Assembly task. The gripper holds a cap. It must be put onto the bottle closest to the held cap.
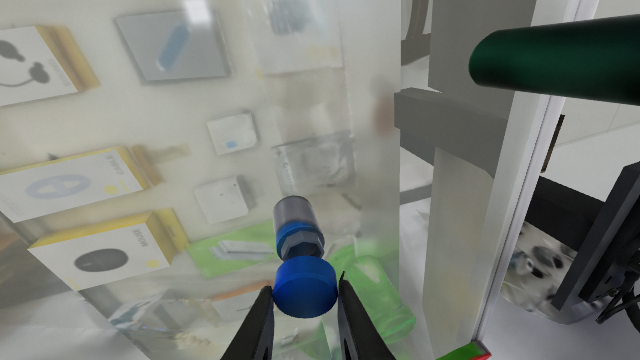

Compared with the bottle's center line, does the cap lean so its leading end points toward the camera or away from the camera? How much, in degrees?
Away, 2.4 degrees
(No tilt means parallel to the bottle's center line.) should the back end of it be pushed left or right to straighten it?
right
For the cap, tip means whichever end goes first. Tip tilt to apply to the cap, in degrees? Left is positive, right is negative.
+11.8°
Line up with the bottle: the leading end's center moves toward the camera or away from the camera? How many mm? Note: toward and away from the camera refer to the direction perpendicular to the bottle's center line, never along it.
Away, 2.1 mm
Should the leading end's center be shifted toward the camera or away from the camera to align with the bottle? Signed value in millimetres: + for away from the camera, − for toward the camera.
+2.1
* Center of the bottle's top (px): (303, 255)
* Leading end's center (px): (305, 278)
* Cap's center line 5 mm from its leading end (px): (305, 288)
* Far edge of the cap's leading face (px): (310, 298)
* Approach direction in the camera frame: [-0.24, -0.45, 0.86]
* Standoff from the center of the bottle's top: 14.6 mm
